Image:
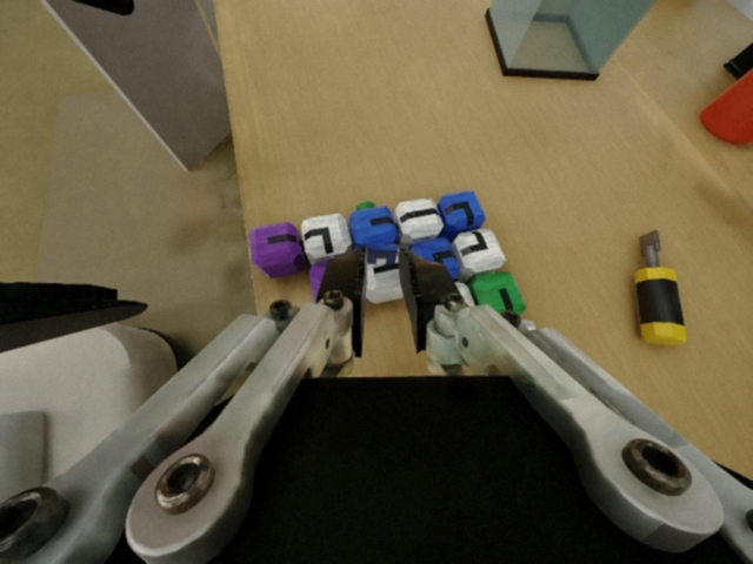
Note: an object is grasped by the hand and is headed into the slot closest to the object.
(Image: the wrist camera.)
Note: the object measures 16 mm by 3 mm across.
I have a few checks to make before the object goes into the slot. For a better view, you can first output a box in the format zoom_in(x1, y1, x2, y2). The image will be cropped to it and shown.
zoom_in(310, 190, 430, 310)
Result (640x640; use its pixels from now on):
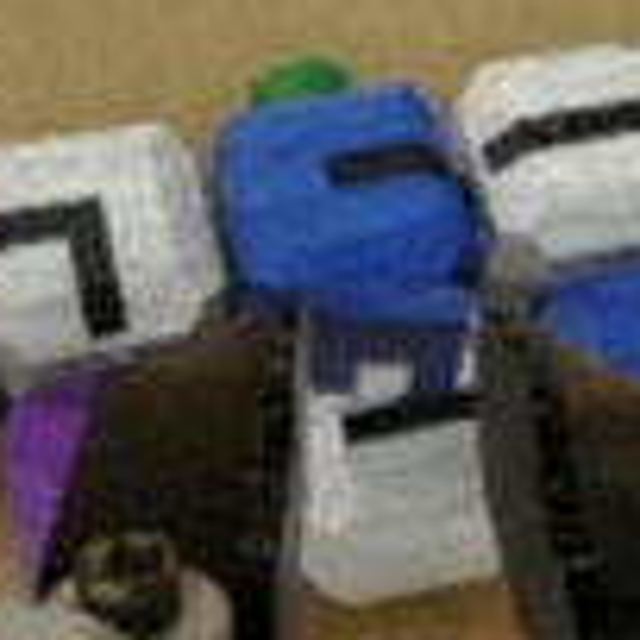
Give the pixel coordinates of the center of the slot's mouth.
(417, 412)
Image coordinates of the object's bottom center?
(381, 390)
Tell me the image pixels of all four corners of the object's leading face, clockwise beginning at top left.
(312, 381), (450, 382), (451, 400), (312, 399)
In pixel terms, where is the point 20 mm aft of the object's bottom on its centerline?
(387, 313)
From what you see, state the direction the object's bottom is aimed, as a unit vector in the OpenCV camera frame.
[-0.01, 0.30, 0.95]
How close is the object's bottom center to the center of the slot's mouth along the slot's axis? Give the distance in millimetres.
5.1 mm
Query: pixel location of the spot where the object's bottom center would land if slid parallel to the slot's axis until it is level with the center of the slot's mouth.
(377, 408)
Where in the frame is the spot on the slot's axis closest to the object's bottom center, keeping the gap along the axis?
(423, 394)
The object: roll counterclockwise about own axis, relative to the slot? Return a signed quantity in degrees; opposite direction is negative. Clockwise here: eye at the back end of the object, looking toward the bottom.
-14
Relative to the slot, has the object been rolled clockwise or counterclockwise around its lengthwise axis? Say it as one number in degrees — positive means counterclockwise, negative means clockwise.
-14
